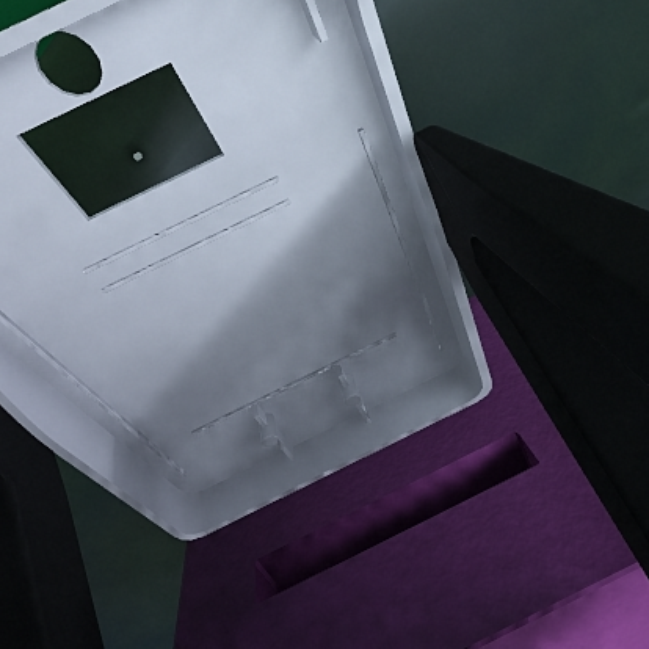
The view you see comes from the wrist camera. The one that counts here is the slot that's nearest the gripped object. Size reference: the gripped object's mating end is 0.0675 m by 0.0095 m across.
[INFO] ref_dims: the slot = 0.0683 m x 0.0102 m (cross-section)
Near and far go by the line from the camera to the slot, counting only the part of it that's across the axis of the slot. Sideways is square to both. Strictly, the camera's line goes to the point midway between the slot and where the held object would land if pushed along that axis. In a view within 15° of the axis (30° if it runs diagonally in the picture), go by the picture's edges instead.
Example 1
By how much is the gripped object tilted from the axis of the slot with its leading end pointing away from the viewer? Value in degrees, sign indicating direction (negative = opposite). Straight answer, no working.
13.0
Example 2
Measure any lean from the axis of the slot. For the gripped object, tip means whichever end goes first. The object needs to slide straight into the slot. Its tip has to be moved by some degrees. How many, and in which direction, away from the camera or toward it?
13.0 degrees, toward the camera.
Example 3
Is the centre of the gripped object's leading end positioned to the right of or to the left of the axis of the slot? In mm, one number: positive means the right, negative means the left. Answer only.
-3.1
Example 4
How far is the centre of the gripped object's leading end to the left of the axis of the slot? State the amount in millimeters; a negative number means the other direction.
3.1
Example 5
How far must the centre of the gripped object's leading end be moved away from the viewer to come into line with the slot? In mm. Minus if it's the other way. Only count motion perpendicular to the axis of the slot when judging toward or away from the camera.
0.2
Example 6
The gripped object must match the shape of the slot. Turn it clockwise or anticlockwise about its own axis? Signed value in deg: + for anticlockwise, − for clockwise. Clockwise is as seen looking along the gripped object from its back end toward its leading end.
-0.1
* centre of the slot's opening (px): (391, 513)
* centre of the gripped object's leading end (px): (335, 449)
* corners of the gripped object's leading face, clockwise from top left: (189, 499), (469, 361), (492, 396), (189, 544)
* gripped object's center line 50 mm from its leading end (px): (212, 279)
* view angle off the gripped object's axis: 35.2°
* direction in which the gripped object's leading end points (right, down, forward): [0.35, 0.73, 0.59]
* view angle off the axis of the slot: 39.8°
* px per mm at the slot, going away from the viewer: 3.8
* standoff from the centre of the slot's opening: 24.6 mm
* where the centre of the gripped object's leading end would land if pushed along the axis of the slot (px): (380, 523)
